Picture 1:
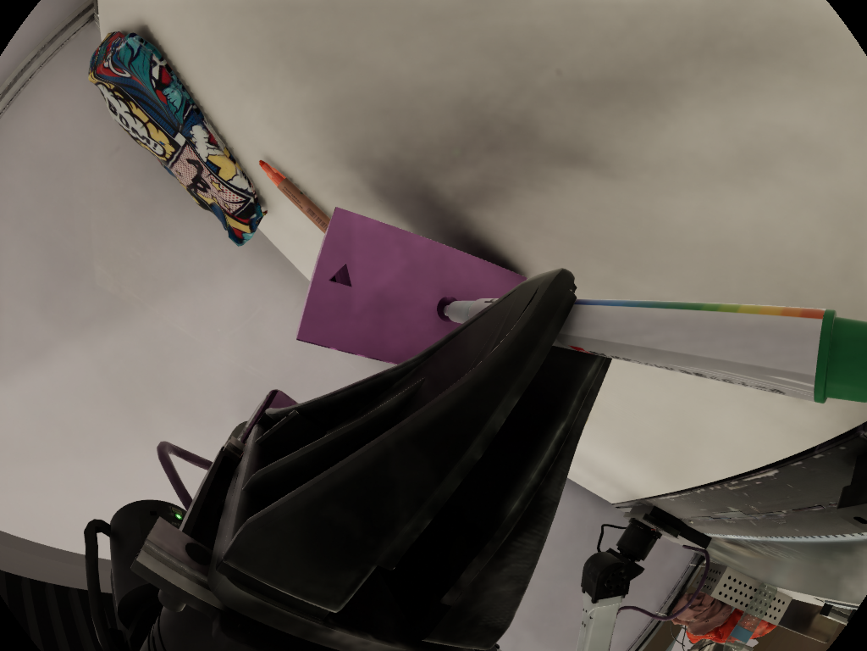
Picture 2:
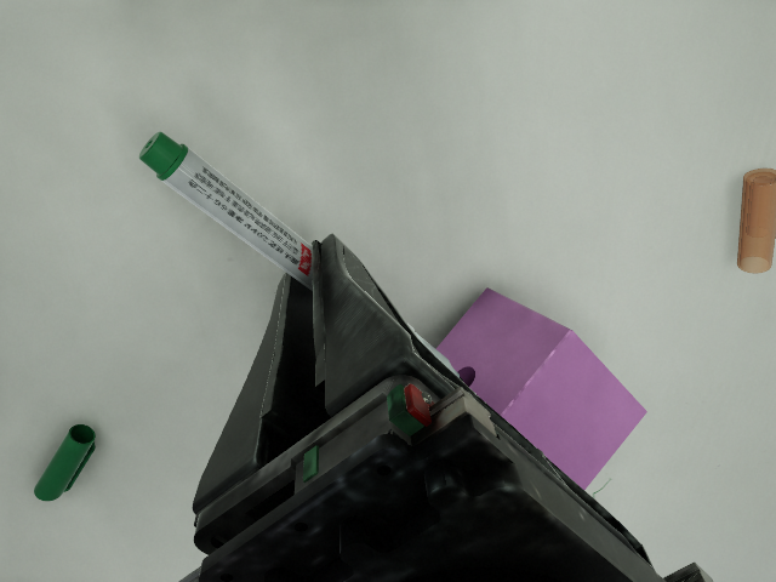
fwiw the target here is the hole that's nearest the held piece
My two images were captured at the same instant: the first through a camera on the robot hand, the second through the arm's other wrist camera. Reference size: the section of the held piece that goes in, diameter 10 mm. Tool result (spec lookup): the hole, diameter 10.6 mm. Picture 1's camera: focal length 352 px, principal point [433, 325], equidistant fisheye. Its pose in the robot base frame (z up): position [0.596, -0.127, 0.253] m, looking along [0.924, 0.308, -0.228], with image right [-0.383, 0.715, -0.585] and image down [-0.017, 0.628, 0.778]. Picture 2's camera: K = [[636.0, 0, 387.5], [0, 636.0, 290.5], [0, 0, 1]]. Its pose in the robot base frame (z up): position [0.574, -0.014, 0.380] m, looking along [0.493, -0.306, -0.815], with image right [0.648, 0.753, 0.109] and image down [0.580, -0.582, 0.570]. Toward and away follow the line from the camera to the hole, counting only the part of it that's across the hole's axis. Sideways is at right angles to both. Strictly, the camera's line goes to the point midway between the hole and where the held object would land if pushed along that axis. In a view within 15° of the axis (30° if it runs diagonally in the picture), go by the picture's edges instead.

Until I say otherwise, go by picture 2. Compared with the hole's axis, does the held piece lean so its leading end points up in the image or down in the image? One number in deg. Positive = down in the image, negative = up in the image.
-2.4

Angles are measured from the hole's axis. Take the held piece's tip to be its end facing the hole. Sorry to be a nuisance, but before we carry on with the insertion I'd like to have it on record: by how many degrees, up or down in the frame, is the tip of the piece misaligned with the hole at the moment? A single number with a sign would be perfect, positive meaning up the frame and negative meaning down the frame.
+2.4°

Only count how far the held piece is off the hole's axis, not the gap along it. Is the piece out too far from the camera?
No

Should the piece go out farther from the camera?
Yes

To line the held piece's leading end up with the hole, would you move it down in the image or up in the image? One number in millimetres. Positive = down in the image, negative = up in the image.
-1.7

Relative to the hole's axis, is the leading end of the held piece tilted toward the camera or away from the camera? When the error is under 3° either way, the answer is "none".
away

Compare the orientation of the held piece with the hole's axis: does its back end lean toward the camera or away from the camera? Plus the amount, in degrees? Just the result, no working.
toward, 4.3°
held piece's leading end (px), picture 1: [445, 310]
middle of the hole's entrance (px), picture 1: [448, 309]
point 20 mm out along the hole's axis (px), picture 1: [472, 307]
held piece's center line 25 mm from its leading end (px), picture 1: [471, 313]
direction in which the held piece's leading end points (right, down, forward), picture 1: [-0.33, -0.08, 0.94]
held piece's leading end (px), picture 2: [461, 383]
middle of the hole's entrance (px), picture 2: [463, 379]
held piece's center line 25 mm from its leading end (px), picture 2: [418, 350]
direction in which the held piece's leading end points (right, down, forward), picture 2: [0.64, 0.52, 0.56]
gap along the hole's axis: 0.5 mm
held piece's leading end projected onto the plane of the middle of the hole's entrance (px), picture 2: [461, 383]
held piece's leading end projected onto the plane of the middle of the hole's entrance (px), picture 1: [444, 310]

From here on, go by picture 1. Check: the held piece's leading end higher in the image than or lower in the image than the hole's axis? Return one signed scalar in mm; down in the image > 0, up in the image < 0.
0.4

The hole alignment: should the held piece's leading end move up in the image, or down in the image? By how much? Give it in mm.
up, 0.4 mm

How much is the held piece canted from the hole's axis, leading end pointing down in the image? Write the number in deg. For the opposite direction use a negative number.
-3.2
